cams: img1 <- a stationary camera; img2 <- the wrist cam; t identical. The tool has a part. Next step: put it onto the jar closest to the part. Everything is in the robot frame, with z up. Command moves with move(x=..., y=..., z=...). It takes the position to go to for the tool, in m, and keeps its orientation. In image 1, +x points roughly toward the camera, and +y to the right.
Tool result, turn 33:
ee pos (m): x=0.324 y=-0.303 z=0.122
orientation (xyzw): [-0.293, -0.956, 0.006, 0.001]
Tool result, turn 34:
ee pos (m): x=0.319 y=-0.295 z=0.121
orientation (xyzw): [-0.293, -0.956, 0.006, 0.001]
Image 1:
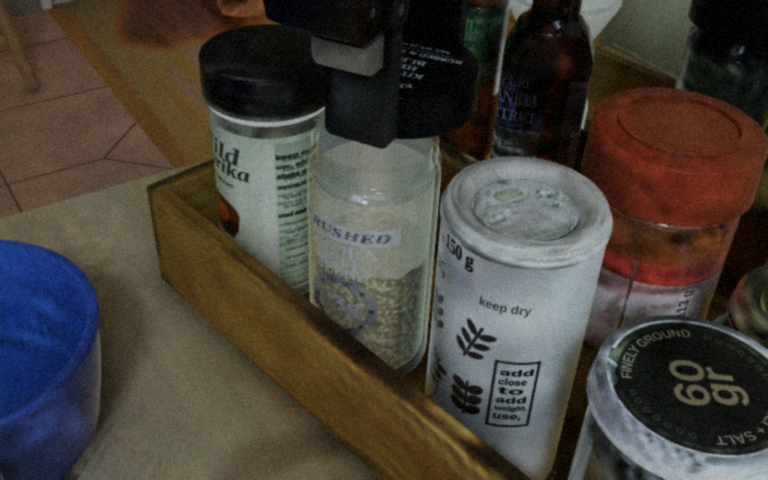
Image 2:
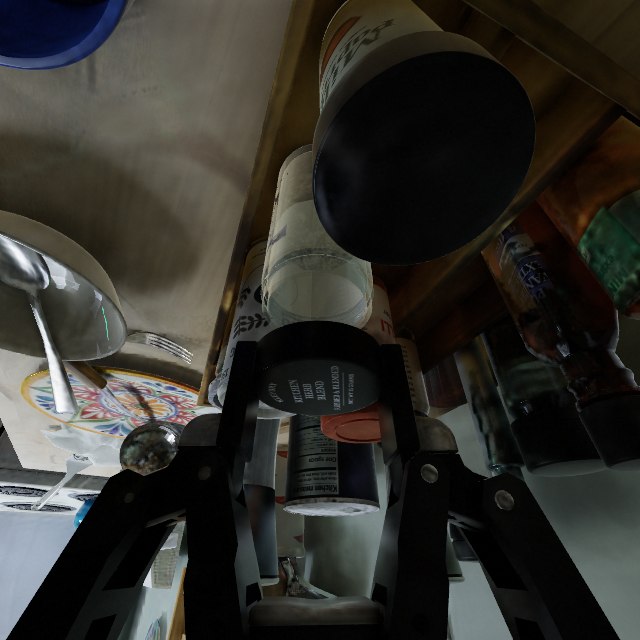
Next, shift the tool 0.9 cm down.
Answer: move(x=0.319, y=-0.295, z=0.112)

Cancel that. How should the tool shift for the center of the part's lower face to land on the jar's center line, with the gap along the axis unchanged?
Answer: move(x=0.315, y=-0.303, z=0.121)

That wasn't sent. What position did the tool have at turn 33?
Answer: x=0.324 y=-0.303 z=0.122

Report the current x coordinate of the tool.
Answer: 0.319 m
